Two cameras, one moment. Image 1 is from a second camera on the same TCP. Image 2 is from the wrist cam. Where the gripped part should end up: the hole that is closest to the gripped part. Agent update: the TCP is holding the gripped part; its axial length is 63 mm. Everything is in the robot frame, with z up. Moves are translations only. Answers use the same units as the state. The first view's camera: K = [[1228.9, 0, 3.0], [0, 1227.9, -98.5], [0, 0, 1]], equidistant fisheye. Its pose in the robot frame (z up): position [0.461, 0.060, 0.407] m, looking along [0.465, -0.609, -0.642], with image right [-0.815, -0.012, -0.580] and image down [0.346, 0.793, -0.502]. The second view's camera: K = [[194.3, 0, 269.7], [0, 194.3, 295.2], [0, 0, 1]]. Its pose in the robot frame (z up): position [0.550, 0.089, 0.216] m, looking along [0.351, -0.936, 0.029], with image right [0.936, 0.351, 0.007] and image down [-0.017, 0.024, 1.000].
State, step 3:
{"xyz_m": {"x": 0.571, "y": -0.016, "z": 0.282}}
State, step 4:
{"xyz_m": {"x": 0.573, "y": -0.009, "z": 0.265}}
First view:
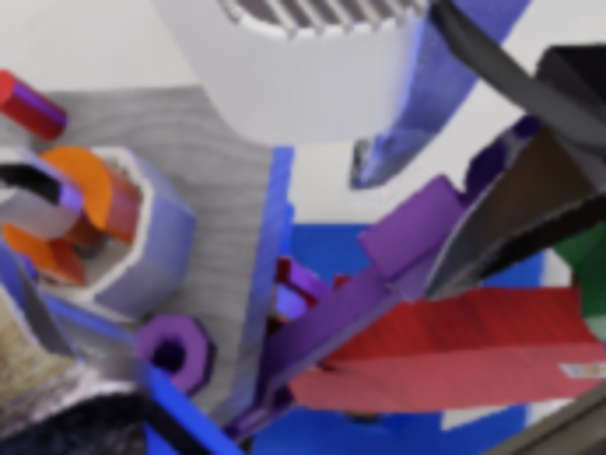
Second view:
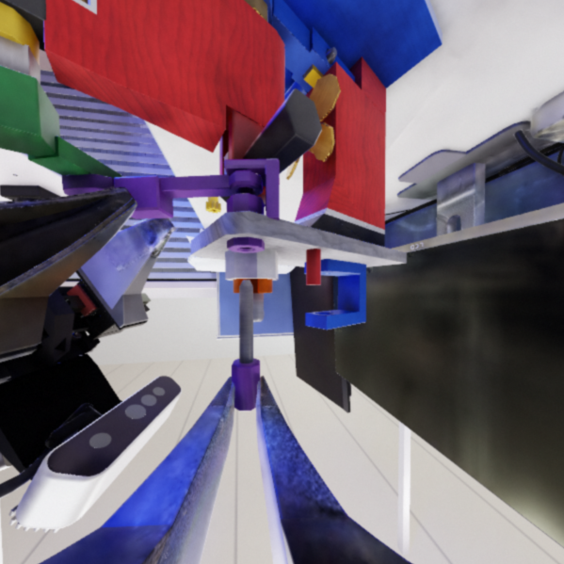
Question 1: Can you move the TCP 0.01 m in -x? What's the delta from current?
{"x": -0.010, "y": 0.000, "z": 0.000}

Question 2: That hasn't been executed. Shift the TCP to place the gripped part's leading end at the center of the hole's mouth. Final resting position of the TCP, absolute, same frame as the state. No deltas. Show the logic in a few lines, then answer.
Now at {"x": 0.573, "y": -0.009, "z": 0.265}
Move by {"x": 0.001, "y": -0.002, "z": -0.016}
x: 0.573 + 0.001 = 0.574
y: -0.009 - 0.002 = -0.011
z: 0.265 - 0.016 = 0.249
So: {"x": 0.574, "y": -0.011, "z": 0.249}

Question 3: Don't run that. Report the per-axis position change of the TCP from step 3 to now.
{"x": 0.002, "y": 0.007, "z": -0.017}
